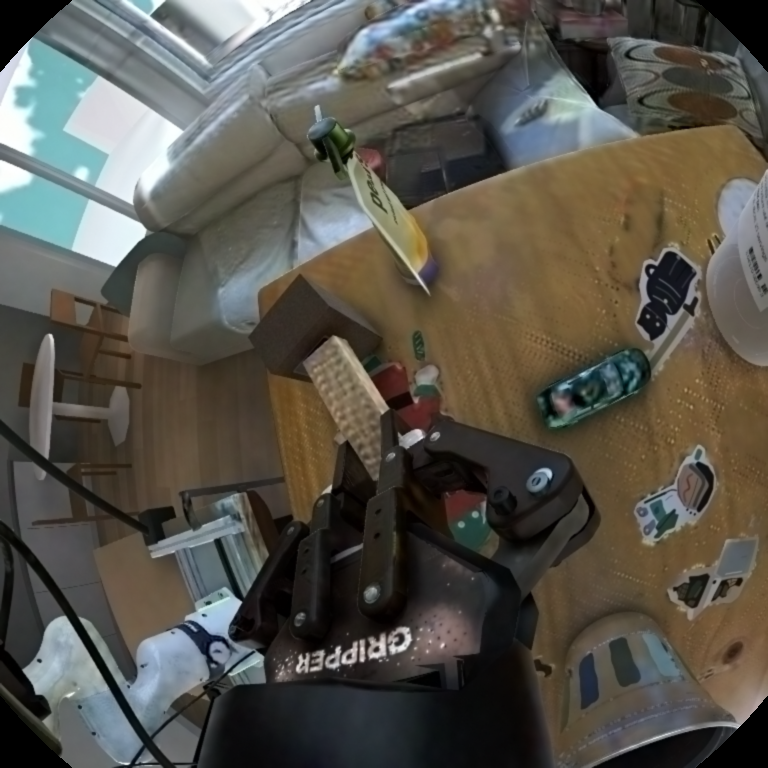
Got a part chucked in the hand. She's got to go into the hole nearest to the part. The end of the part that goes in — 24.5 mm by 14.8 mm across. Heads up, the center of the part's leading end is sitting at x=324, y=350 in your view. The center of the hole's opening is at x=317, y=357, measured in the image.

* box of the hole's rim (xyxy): [294, 337, 339, 375]
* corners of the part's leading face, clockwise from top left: x=301, y=362, x=333, y=334, x=346, y=339, x=316, y=365
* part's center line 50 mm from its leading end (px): x=369, y=427
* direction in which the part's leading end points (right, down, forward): [-0.52, -0.81, 0.27]
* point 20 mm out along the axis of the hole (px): x=335, y=380
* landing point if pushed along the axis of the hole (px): x=317, y=342
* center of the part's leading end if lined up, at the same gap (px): x=323, y=365
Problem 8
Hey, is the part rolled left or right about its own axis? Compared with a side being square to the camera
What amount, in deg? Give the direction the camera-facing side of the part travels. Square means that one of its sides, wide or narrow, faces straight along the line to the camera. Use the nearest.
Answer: left, 23 degrees
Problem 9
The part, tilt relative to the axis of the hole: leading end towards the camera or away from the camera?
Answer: towards
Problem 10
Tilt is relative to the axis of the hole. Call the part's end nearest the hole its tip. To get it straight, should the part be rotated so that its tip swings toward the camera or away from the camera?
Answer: Away from the camera
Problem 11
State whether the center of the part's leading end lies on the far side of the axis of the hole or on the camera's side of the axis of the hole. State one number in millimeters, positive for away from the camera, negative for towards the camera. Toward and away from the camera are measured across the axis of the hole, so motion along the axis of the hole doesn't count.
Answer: -12
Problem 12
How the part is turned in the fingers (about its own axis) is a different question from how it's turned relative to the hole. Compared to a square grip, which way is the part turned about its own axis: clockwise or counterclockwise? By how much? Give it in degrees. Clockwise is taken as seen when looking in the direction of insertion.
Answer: counterclockwise, 2 degrees
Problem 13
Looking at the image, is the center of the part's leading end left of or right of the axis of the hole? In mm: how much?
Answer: right, 5 mm
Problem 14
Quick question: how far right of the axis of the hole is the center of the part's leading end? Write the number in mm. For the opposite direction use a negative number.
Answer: 5
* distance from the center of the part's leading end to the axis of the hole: 13 mm
